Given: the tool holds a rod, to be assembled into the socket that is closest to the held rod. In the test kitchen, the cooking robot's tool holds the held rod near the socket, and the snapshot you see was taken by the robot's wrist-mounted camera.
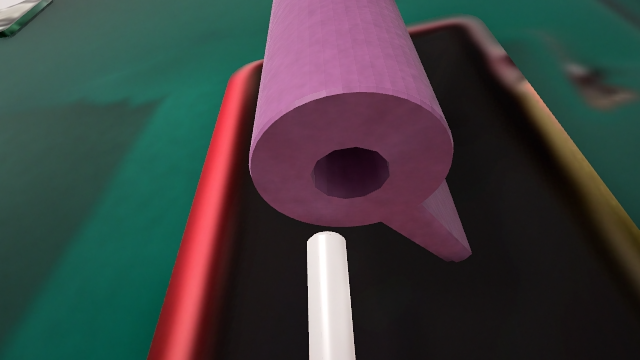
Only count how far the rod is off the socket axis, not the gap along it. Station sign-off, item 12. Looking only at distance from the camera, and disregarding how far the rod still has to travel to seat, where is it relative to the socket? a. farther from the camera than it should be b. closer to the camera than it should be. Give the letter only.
a
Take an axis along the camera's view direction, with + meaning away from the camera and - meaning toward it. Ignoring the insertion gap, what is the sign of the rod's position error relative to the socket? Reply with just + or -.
+
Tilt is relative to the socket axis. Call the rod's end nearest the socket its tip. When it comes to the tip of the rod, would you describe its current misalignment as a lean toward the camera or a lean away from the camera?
Toward
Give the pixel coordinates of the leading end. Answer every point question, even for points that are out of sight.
[326, 236]
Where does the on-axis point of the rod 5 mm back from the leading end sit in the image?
[328, 277]
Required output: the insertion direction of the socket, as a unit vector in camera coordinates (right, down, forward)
[-0.03, -0.77, 0.64]
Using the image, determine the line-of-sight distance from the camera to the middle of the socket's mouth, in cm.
3.6 cm
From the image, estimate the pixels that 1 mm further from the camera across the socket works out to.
5.8
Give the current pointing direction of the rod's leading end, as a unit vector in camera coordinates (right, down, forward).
[-0.04, -0.86, 0.50]
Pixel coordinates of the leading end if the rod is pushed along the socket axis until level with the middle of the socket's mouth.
[325, 214]
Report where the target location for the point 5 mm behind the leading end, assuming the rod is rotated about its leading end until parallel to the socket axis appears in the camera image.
[327, 275]
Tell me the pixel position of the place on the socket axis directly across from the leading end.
[353, 198]
